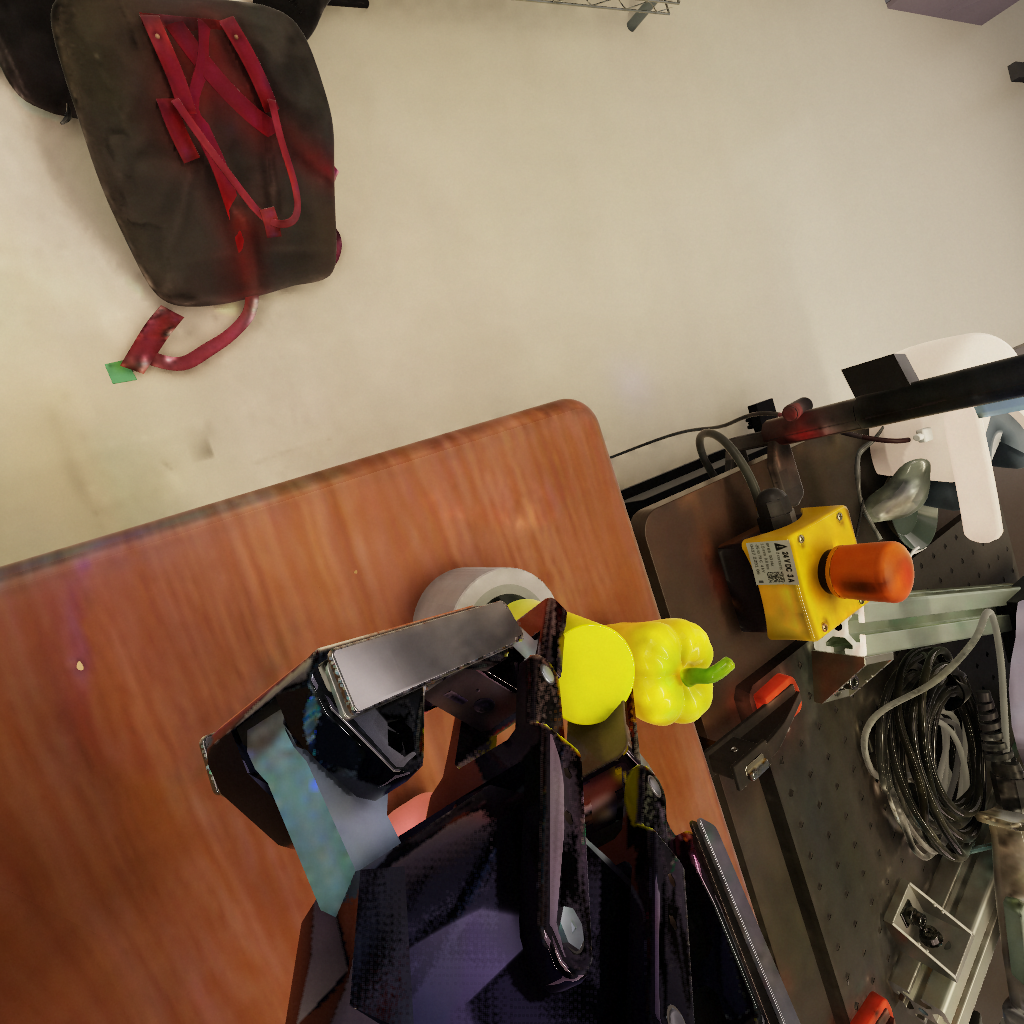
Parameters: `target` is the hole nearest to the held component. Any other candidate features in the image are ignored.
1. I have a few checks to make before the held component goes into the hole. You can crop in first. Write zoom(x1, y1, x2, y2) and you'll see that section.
zoom(400, 420, 720, 740)
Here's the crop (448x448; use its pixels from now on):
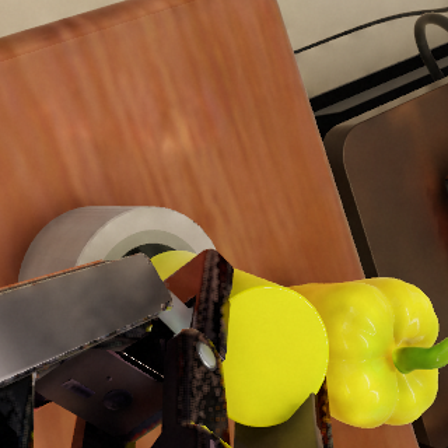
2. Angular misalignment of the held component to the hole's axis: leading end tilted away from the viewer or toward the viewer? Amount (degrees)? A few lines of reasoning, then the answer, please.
Leading end at x=175, y=303
50 mm back along its center line: x=250, y=345
If it were straight, that would be at x=292, y=327
The difference has a component of 35.0 px toward the viewer
At about 3.6 px/mm, that's 35.0 / 3.6 = 9.7 mm
Its rear end leans asin(9.7 / 50) = 11° that way, so its leading end points away from the viewer
=> away, 11 deg
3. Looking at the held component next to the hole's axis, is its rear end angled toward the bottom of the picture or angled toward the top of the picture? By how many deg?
down, 6 deg
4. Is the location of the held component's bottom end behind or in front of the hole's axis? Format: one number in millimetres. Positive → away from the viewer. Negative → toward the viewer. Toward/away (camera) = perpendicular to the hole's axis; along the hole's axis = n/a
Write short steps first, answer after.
Leading end at x=175, y=303, hole at x=152, y=297
Gap along the axis ≈ 7.6 mm
Pushed straight in, it lands at x=161, y=300
Its miss has a component of 9.8 px away from the viewer
Scale that way ≈ 3.04 px/mm
Offset = 9.8 / 3.04 = 3.2 mm
=> 3.2
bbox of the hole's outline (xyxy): [104, 243, 197, 352]
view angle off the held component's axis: 22 deg
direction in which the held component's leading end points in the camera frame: [-0.30, 0.02, 0.95]
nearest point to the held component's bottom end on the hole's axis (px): x=166, y=300
